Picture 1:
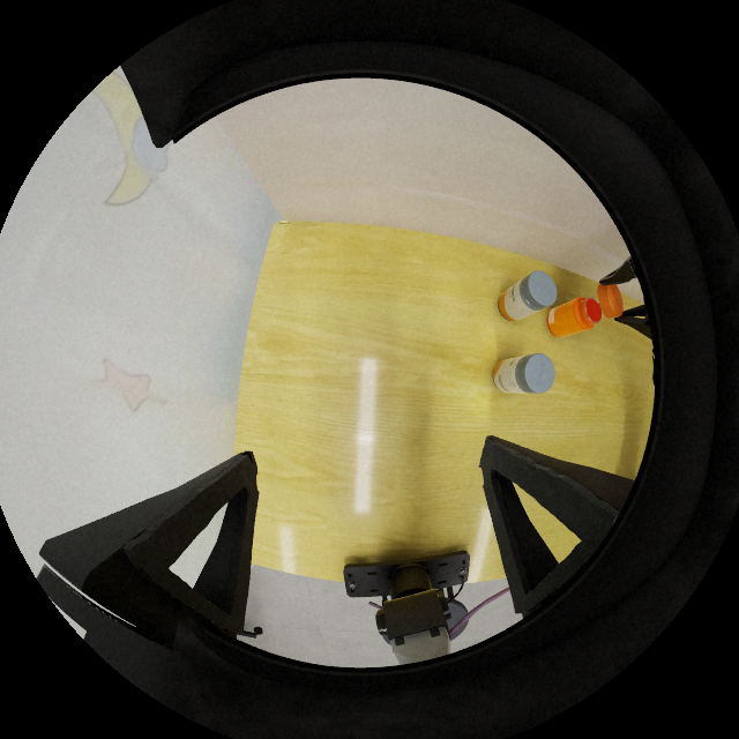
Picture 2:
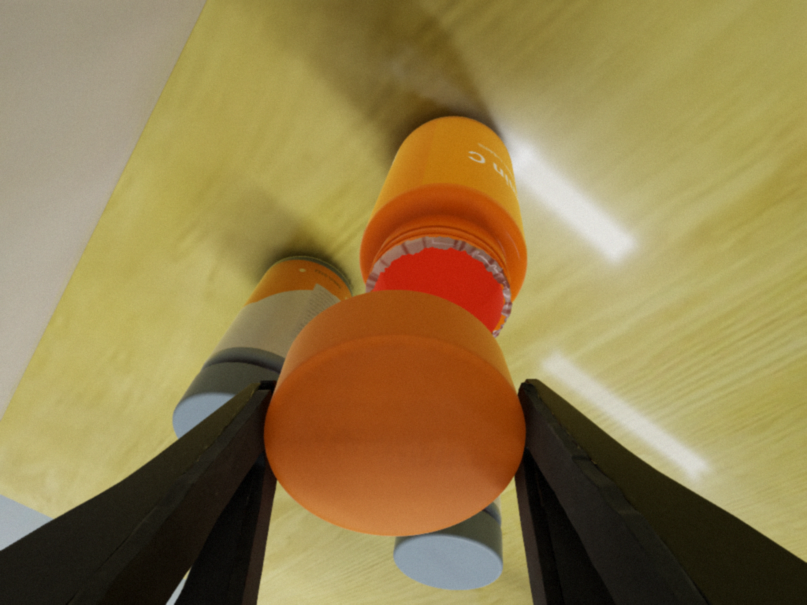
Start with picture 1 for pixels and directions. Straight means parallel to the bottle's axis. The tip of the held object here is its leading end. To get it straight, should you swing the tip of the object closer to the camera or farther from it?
farther

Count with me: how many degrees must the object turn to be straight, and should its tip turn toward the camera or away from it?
11.3 degrees, away from the camera.

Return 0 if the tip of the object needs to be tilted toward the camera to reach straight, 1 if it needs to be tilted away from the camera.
1

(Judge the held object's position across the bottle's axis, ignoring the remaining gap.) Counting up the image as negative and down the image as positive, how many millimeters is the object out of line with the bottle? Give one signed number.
-6 mm

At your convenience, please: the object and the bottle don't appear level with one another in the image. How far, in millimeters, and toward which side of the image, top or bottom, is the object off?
Toward the top, 6 mm

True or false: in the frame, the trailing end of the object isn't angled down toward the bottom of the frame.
False

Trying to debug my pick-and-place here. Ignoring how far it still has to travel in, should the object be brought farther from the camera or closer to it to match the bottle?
Farther
